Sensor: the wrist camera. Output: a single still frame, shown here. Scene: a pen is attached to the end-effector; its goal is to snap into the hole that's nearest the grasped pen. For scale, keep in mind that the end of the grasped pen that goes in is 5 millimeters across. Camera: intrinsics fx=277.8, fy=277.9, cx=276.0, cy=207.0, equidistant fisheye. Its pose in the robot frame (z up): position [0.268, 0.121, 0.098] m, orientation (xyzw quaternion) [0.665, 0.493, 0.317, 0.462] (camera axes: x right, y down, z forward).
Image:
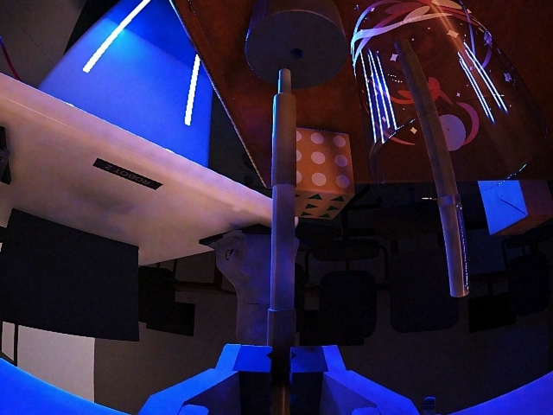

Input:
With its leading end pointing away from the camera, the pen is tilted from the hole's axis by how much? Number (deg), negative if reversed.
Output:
-9.3
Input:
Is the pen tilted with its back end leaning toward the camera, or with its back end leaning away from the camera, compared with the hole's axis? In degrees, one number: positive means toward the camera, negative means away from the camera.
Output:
-9.3
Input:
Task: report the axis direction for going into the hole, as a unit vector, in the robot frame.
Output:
[0.00, 0.00, -1.00]
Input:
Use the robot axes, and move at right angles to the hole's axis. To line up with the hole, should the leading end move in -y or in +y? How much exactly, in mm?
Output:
3.8 mm +y
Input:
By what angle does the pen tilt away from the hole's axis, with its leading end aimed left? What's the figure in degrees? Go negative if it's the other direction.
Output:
0.5
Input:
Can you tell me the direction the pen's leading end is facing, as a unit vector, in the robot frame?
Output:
[-0.16, 0.04, -0.99]
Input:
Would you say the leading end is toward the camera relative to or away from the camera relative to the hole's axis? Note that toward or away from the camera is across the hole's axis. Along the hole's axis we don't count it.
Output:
toward
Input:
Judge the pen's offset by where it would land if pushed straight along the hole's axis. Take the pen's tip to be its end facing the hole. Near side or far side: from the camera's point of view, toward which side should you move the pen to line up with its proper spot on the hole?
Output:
Far side
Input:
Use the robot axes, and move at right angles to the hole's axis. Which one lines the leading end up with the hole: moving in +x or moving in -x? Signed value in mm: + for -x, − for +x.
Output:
-5.7
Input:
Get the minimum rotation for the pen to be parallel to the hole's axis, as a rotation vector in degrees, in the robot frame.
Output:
[-2, -9, 0]
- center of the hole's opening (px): [296, 53]
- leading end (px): [284, 71]
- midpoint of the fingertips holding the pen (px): [281, 361]
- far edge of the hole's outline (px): [296, 59]
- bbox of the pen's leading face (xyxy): [279, 68, 290, 75]
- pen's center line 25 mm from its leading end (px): [284, 121]
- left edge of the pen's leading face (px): [279, 71]
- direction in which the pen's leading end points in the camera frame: [0.02, -0.98, 0.22]
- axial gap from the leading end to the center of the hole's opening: 19.2 mm
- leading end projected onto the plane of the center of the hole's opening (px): [285, 46]
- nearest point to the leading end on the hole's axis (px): [297, 79]
